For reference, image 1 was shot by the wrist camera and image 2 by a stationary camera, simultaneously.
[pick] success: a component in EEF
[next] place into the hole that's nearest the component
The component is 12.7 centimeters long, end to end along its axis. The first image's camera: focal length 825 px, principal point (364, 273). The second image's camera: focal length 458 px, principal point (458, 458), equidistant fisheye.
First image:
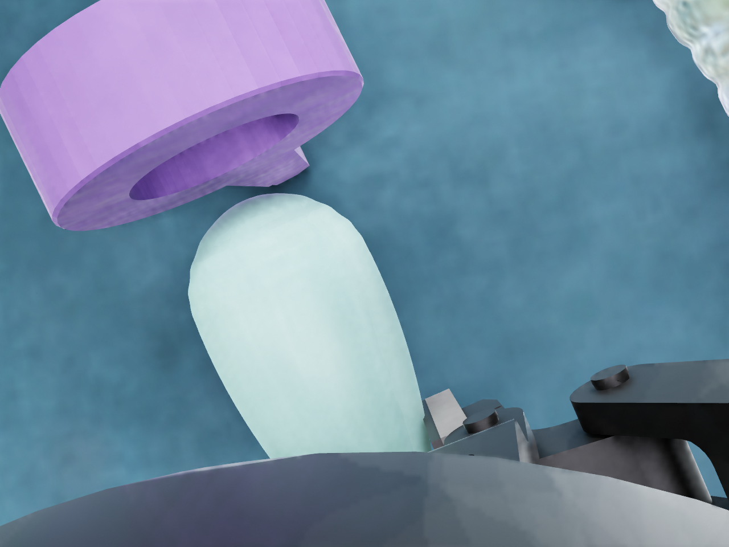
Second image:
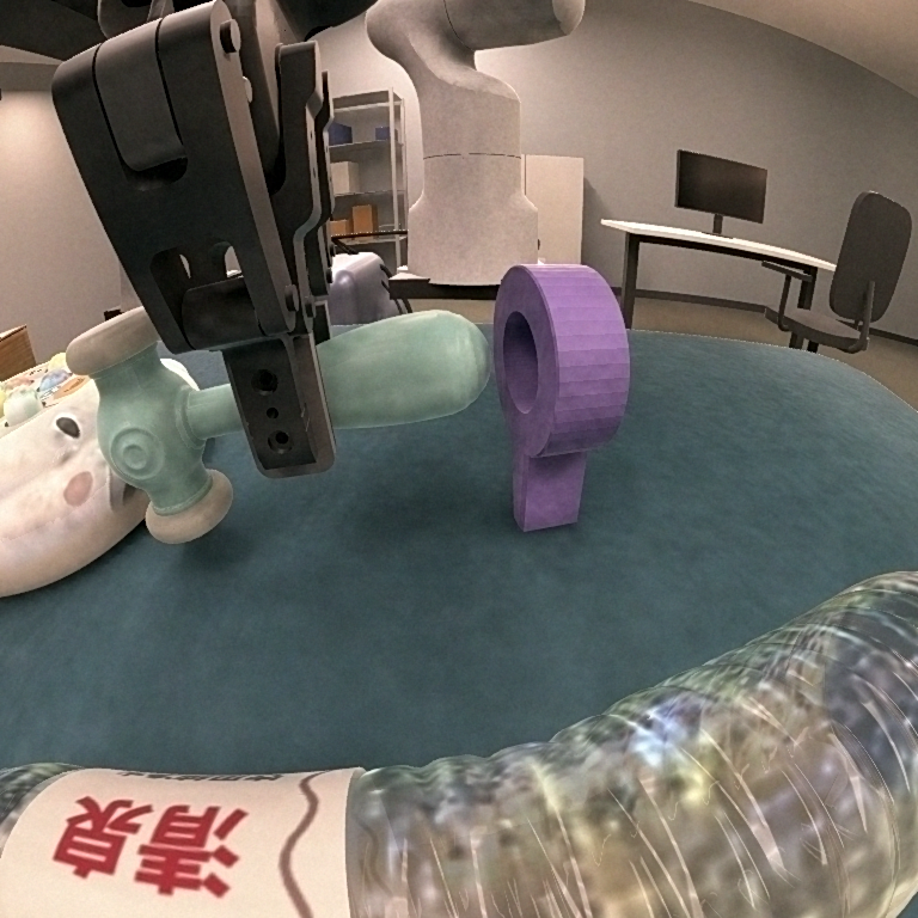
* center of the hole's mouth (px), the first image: (215, 158)
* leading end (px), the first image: (243, 200)
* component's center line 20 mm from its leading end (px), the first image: (292, 306)
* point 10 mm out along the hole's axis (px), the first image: (240, 209)
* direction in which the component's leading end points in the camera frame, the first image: [-0.41, -0.91, -0.09]
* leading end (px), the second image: (490, 353)
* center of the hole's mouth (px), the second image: (518, 361)
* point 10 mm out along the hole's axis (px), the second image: (486, 364)
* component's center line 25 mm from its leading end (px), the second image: (404, 368)
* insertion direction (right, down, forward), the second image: [0.98, -0.13, 0.16]
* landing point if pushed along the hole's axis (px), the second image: (521, 350)
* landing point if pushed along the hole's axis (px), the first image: (218, 150)

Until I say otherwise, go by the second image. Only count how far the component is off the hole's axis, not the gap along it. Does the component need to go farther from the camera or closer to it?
Farther from the camera, by 2.9 mm.

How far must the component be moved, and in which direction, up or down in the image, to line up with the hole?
3.3 mm down

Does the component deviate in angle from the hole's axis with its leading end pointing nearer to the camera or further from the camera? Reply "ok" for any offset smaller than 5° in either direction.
ok

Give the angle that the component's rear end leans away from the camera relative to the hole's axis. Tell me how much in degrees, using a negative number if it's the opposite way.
4

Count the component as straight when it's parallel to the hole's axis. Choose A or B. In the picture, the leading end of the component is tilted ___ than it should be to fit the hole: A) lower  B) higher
B

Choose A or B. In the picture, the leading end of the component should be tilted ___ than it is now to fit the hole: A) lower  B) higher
A

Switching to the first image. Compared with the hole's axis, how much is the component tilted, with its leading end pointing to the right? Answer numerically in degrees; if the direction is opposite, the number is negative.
1
